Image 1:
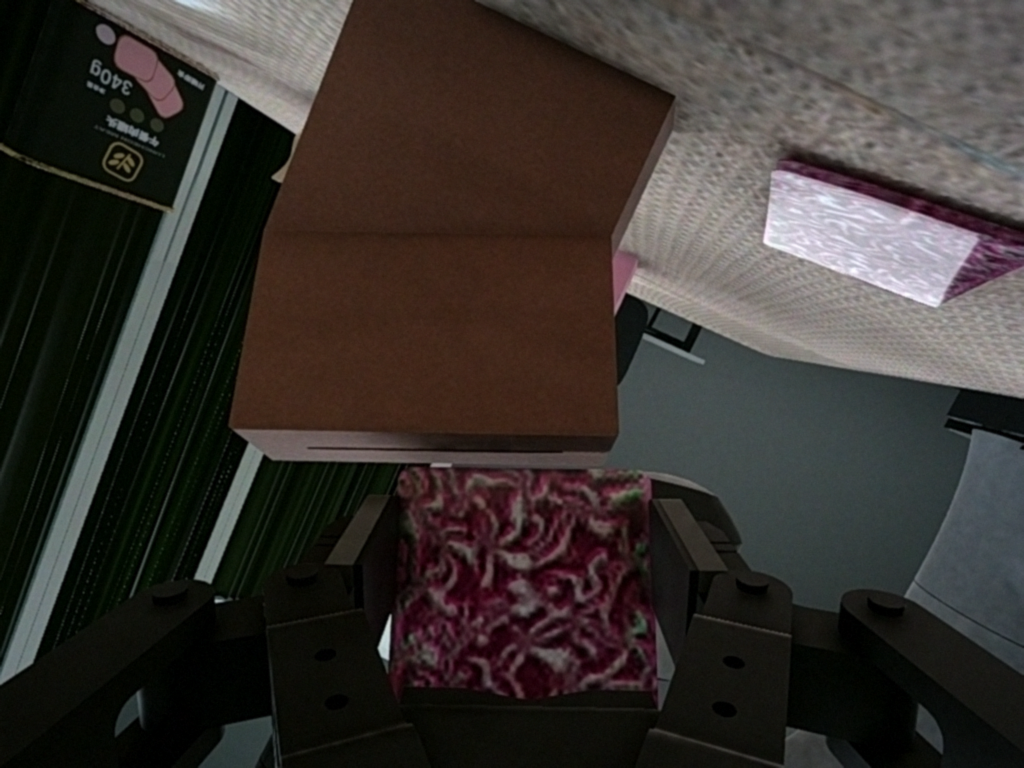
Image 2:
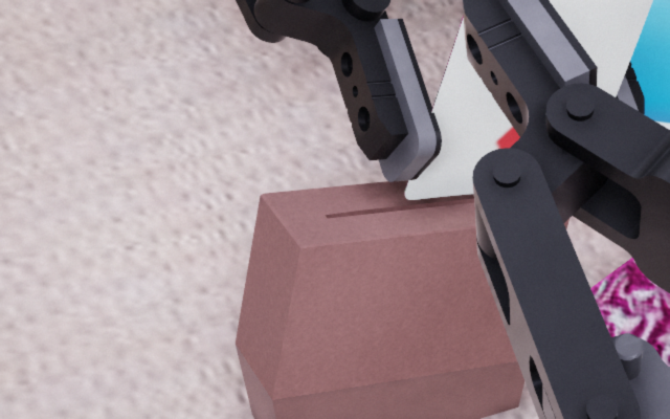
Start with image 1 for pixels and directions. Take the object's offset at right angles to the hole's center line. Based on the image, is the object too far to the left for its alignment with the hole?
No

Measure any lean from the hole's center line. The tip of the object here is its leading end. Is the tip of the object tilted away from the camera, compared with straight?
No

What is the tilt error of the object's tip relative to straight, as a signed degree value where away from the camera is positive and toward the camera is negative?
-7°

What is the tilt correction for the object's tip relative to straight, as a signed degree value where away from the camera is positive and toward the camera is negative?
+7°
